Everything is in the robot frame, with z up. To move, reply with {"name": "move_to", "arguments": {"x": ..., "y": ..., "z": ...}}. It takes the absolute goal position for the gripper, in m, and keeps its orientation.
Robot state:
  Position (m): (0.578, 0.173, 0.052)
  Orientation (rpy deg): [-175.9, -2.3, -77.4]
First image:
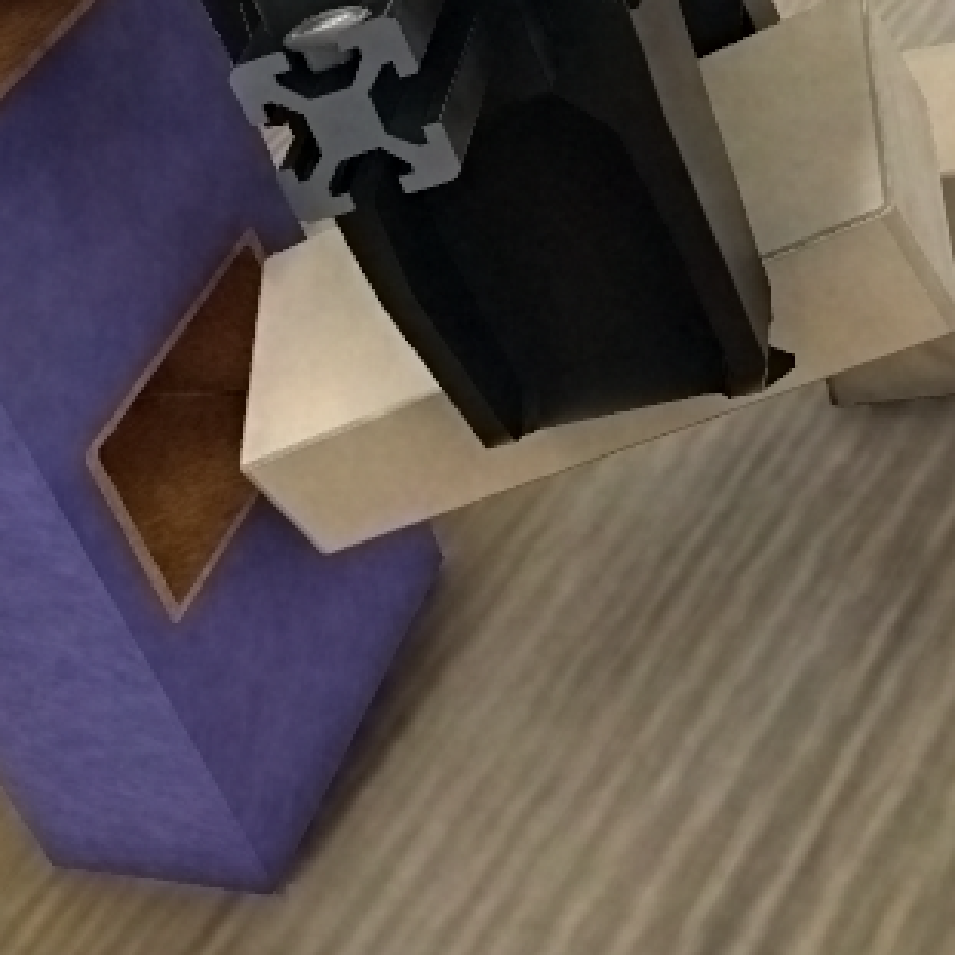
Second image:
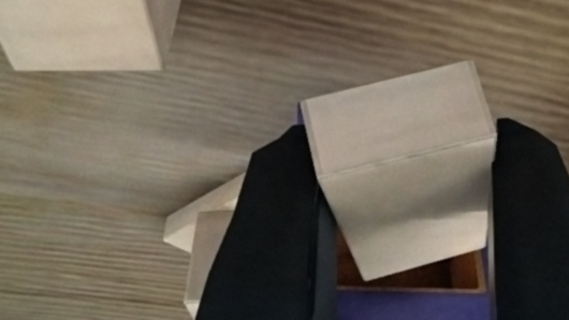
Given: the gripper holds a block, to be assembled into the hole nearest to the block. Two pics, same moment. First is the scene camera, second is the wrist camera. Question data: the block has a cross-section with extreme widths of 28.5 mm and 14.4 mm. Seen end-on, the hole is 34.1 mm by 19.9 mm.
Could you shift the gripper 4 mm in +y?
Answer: {"name": "move_to", "arguments": {"x": 0.578, "y": 0.177, "z": 0.052}}
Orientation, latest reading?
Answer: [-175.9, -2.3, -77.4]
